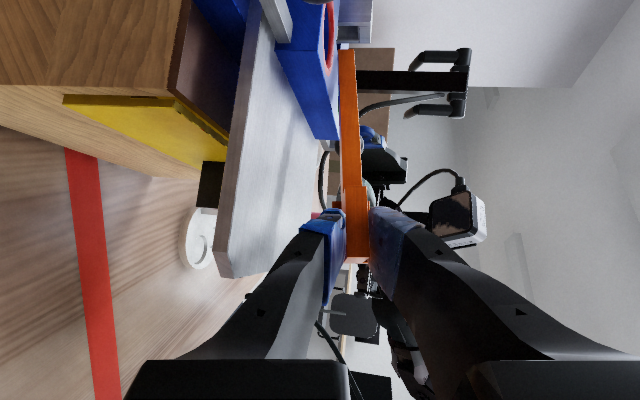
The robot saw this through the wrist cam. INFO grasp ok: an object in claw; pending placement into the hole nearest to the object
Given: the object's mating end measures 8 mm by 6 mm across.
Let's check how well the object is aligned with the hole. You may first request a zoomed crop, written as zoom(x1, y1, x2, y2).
zoom(290, 0, 420, 130)
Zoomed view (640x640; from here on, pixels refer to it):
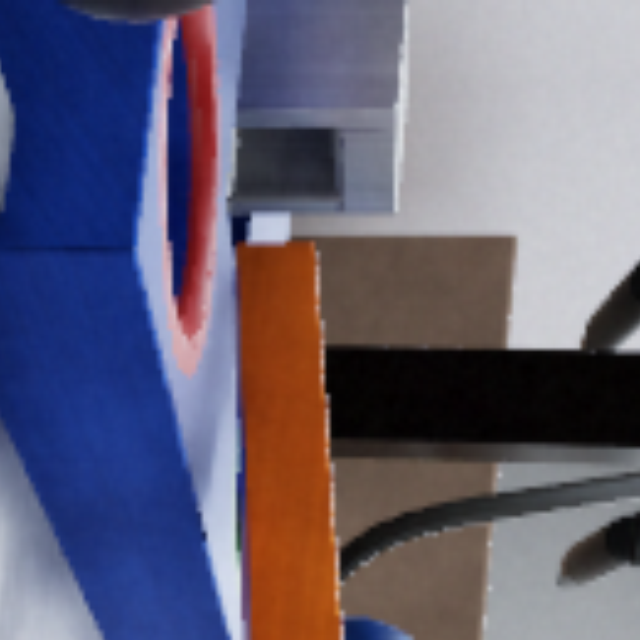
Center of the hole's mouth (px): (280, 164)
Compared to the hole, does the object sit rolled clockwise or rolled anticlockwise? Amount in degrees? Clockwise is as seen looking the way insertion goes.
7.9 degrees clockwise
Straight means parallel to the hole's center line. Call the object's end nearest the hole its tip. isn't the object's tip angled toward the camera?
no
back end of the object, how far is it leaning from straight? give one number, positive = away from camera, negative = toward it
-8.7°
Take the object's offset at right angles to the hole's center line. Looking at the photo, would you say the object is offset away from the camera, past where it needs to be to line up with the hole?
No
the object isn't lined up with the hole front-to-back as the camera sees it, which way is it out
forward, toward the camera
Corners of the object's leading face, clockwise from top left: (235, 239), (315, 238), (310, 277), (233, 277)
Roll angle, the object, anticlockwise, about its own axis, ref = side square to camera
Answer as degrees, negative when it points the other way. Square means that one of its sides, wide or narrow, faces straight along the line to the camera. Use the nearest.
-6.1
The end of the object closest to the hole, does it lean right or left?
It leans left.
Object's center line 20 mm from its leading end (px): (279, 424)
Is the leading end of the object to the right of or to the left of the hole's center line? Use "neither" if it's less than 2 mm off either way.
neither
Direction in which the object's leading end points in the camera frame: [0.00, -0.96, 0.29]
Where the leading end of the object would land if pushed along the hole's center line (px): (284, 153)
